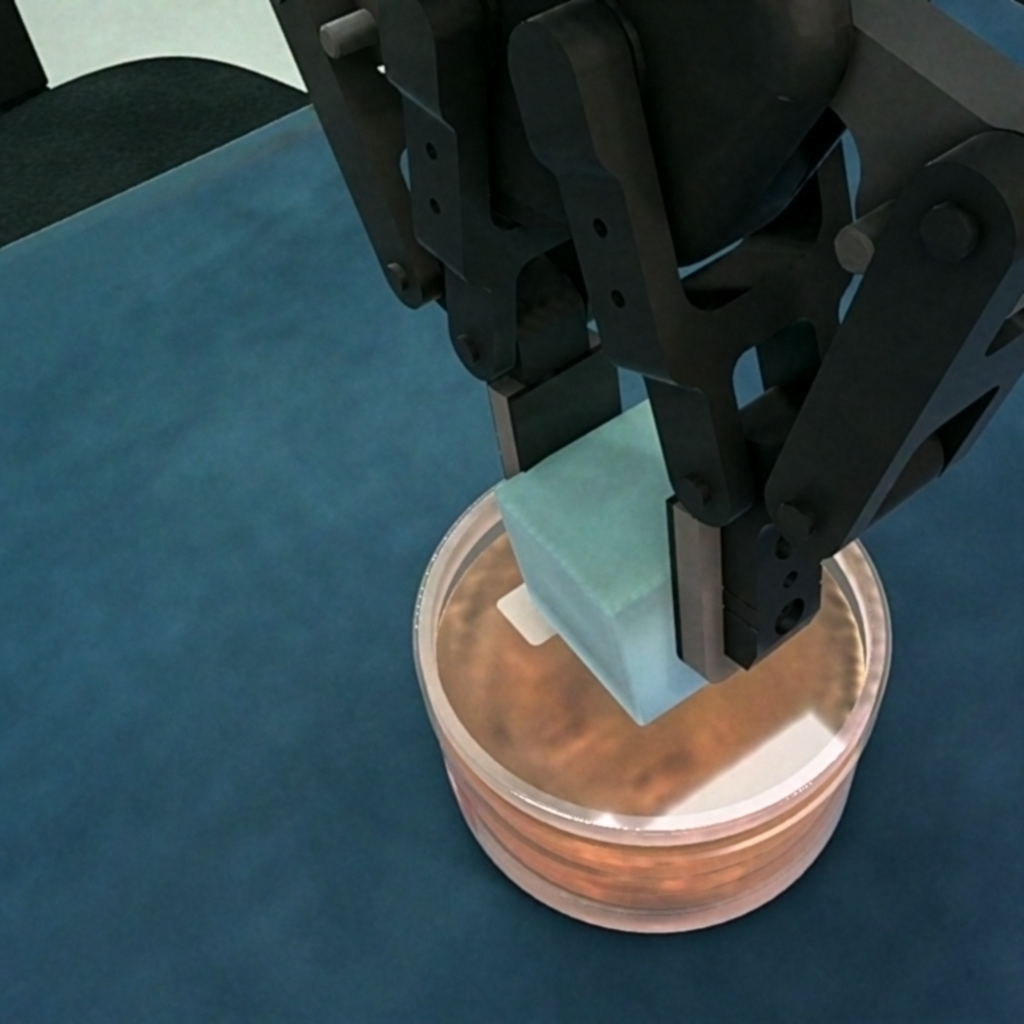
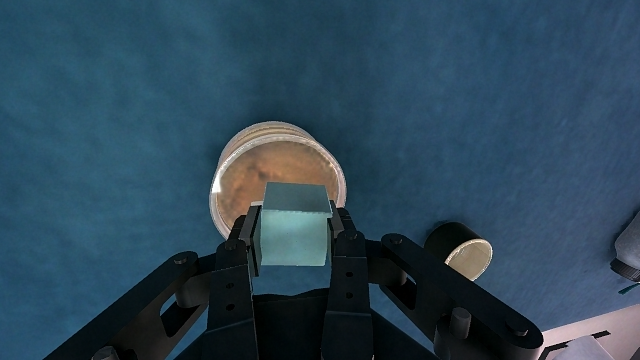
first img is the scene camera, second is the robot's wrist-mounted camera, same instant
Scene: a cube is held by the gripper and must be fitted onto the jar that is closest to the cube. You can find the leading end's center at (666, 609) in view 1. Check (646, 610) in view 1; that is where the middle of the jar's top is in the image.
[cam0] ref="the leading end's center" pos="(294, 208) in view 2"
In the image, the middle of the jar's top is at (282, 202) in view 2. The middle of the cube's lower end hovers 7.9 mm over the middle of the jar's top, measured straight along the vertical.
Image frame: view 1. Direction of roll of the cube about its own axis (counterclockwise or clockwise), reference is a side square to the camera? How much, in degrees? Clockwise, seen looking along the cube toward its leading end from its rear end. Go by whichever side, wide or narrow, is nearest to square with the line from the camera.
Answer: 26 degrees counterclockwise
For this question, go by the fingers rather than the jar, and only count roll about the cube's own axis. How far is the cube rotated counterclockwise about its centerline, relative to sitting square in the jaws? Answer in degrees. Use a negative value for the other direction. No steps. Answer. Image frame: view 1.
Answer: -8
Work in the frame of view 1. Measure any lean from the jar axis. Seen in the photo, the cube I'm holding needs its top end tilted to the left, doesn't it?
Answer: No
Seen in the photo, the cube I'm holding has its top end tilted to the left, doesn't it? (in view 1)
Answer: Yes
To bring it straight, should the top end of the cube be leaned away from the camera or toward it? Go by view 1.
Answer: Lean it 5 degrees toward the camera.
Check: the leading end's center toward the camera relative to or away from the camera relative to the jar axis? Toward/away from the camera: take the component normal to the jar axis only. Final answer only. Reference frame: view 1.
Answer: Toward
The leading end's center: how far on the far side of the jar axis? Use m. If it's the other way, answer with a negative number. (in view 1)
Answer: -0.0049
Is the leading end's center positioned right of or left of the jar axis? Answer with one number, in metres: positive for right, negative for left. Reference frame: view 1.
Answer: 0.0035
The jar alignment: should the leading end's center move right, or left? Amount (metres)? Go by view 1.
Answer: 0.0035 m left
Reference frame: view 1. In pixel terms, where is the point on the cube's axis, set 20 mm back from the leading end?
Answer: (649, 534)
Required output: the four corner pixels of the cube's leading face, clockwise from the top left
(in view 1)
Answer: (530, 603), (687, 504), (813, 616), (641, 731)
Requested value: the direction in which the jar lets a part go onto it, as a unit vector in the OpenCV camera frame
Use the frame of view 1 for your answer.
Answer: [0.09, 0.62, 0.78]
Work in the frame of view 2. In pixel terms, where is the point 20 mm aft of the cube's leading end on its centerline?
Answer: (294, 227)
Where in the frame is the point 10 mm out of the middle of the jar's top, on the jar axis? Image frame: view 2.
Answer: (284, 210)
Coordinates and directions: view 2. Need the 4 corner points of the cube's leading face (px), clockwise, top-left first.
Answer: (265, 180), (326, 184), (319, 232), (264, 230)
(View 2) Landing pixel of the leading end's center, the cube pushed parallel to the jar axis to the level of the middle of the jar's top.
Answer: (291, 202)
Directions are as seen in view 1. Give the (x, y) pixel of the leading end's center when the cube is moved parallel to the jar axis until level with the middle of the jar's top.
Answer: (665, 633)
